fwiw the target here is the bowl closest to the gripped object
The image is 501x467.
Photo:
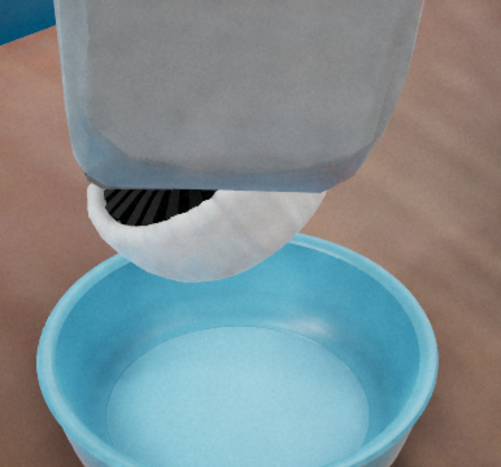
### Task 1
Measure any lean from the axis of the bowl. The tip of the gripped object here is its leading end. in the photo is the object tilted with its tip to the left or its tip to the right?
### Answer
right
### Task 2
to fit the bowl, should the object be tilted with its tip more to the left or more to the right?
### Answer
left
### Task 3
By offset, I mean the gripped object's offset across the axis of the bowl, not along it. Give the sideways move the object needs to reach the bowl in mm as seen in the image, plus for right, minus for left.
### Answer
-3 mm
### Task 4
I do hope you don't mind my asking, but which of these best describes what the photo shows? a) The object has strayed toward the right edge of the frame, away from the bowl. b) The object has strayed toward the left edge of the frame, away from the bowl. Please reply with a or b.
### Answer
a
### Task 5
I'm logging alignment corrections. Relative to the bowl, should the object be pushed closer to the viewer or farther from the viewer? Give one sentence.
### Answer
It should be pushed closer to the viewer.
